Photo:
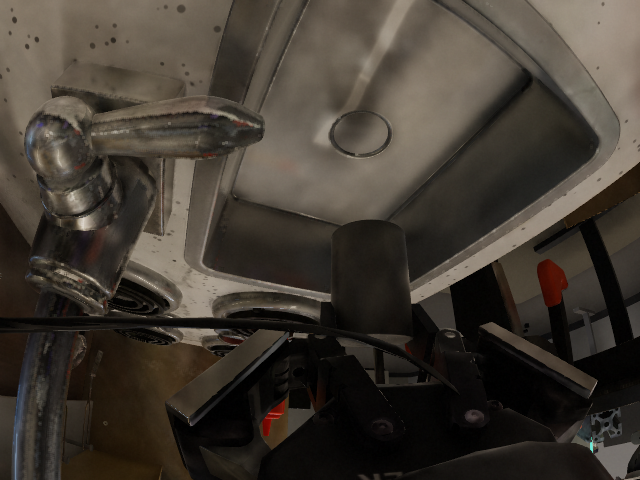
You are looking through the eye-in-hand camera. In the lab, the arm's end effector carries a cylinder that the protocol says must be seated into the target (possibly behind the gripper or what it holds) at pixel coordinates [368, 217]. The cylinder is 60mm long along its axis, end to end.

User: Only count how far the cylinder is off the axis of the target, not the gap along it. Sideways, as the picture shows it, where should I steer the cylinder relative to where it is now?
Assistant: Further right
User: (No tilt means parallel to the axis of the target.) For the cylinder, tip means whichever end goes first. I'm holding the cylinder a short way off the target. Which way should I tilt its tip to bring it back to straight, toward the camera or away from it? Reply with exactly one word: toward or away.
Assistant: away
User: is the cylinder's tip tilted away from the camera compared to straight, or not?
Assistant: no
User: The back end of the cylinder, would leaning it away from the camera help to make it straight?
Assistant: No
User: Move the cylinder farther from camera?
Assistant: No
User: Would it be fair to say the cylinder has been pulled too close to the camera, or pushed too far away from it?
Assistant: pushed
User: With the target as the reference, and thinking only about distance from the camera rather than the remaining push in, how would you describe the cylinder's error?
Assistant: Further from the camera than the target
